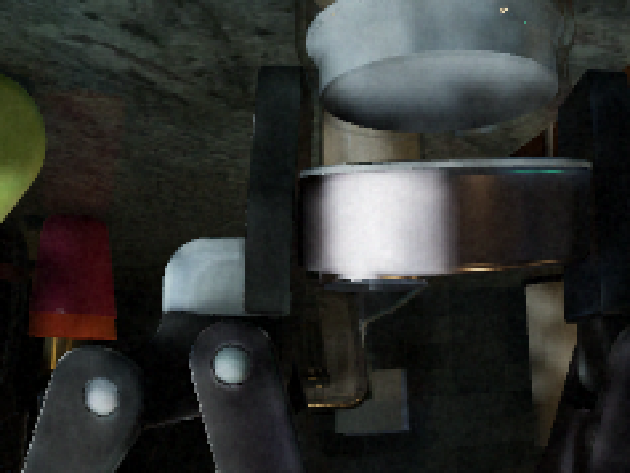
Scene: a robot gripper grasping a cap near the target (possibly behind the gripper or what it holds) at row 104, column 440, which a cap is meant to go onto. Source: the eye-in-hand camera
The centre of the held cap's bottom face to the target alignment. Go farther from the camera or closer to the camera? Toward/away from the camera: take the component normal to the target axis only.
closer
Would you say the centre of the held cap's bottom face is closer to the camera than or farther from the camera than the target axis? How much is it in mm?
3.1 mm farther
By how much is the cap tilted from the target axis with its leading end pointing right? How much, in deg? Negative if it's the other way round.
2
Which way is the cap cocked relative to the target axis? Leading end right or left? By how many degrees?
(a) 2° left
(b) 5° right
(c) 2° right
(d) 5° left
c
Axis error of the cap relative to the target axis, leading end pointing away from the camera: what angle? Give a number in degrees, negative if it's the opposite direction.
-11
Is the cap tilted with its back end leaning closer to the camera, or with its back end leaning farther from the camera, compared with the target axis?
farther
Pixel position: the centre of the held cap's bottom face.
[444, 168]
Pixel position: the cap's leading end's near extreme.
[443, 157]
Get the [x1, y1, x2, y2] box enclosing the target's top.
[307, 53, 569, 140]
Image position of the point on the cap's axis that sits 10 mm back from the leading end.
[446, 233]
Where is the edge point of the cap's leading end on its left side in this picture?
[300, 172]
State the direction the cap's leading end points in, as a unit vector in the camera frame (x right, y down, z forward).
[-0.03, -0.99, 0.12]
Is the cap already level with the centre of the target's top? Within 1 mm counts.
no
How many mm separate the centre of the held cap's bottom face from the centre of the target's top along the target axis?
9.3 mm
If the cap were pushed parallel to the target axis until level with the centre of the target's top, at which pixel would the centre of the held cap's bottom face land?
[441, 110]
